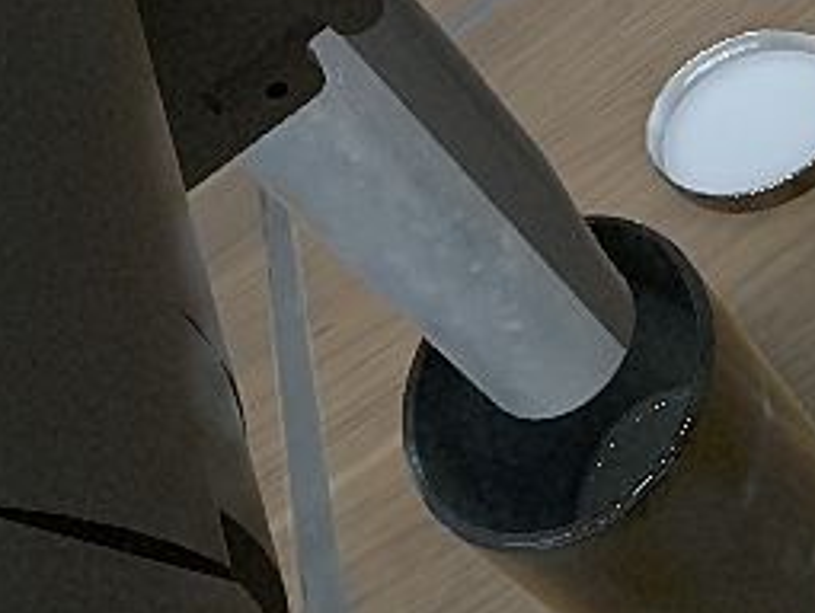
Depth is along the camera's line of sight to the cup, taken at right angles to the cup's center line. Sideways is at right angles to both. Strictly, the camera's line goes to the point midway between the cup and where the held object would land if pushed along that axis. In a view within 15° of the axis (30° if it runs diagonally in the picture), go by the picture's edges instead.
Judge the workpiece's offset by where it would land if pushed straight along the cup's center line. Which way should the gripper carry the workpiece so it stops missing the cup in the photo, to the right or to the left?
It should carry it to the left.
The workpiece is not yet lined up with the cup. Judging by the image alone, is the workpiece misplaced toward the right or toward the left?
Toward the right
